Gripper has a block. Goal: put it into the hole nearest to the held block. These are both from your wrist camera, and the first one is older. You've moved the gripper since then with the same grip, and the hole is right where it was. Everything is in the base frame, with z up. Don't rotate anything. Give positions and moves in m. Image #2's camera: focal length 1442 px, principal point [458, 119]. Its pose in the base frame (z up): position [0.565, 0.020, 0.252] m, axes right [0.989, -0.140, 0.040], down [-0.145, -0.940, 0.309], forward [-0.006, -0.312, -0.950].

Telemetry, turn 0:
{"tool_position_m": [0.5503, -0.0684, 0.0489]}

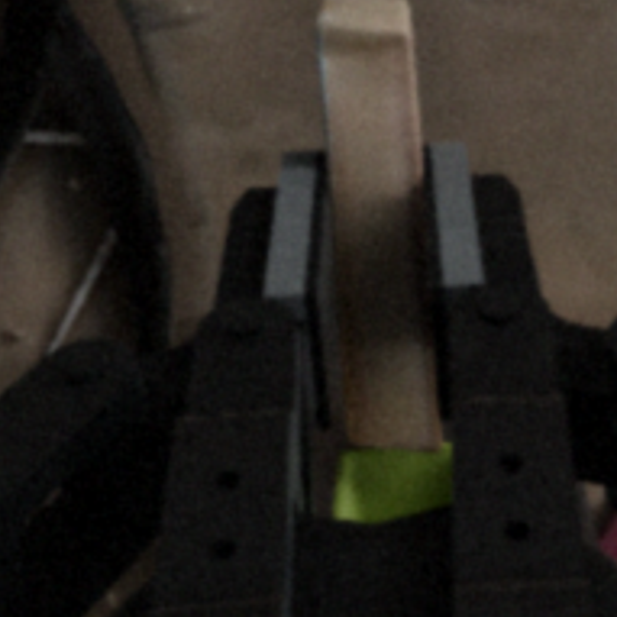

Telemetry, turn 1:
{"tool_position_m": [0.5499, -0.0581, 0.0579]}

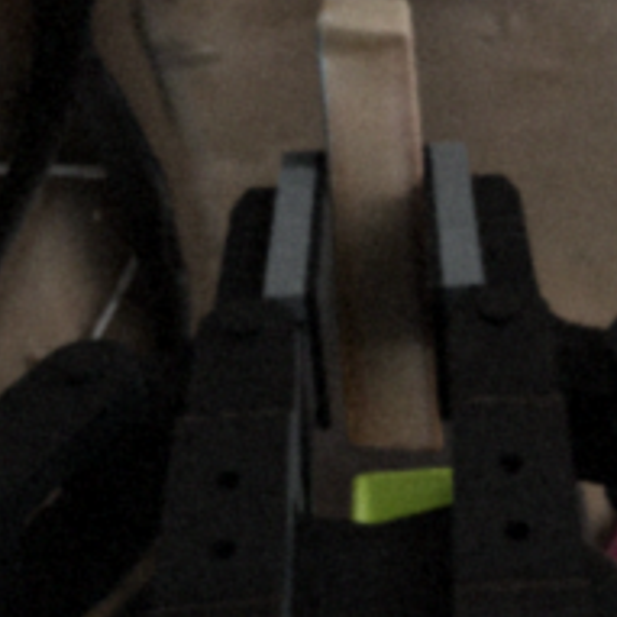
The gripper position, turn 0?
[0.5503, -0.0684, 0.0489]
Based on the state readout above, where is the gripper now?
[0.5499, -0.0581, 0.0579]
